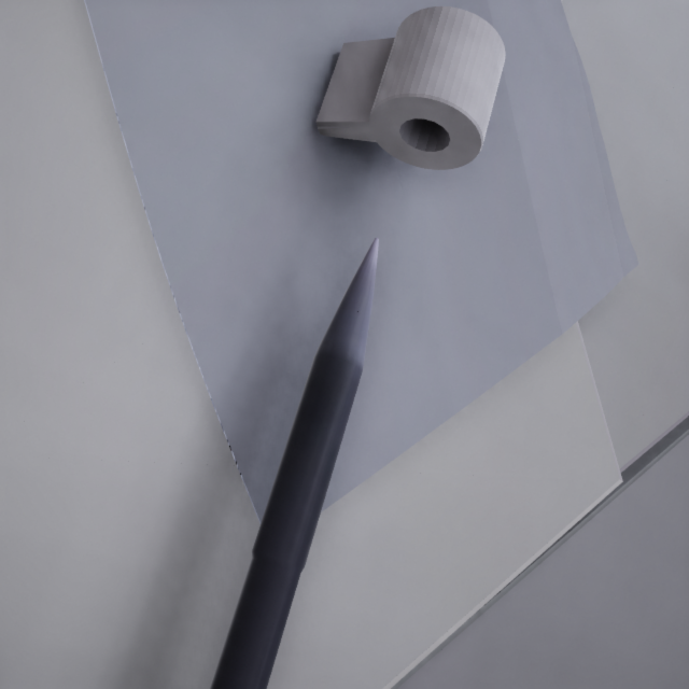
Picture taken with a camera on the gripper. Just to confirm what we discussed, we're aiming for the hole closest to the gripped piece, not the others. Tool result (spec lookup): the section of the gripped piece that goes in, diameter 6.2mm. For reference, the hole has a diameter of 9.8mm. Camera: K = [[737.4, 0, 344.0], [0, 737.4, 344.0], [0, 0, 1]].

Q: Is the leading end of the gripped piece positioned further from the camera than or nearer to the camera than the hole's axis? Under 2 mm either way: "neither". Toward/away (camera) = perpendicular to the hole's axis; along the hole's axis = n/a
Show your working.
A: Leading end at [376, 239], hole at [424, 135]
Gap along the axis ≈ 22.0 mm
Pushed straight in, it lands at [405, 142]
Its miss has a component of 11.6 px further from the camera
Scale that way ≈ 3.06 px/mm
Offset = 11.6 / 3.06 = 3.8 mm
=> further

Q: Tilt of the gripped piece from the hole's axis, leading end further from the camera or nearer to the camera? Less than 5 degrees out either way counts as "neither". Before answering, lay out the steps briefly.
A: Leading end at [376, 239]
50 mm back along its center line: [298, 499]
If it were straight, that would be at [298, 499]
The difference has a component of 0.3 px nearer to the camera
At about 0.65 px/mm, that's 0.3 / 0.65 = 0.5 mm
Its tail end leans asin(0.5 / 50) = 1° that way, so its leading end points further from the camera
=> neither

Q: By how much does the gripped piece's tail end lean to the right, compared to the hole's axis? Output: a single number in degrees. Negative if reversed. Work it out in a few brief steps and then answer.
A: Leading end at [376, 239]
50 mm back along its center line: [298, 499]
If it were straight, that would be at [298, 499]
The difference has a component of 0.2 px to the left
At about 6.04 px/mm, that's 0.2 / 6.04 = 0.0 mm
Its tail end leans asin(0.0 / 50) = 0° that way
=> 0
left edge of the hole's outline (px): [399, 128]
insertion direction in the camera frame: [0.27, -0.91, 0.32]
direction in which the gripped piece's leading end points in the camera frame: [0.27, -0.91, 0.32]
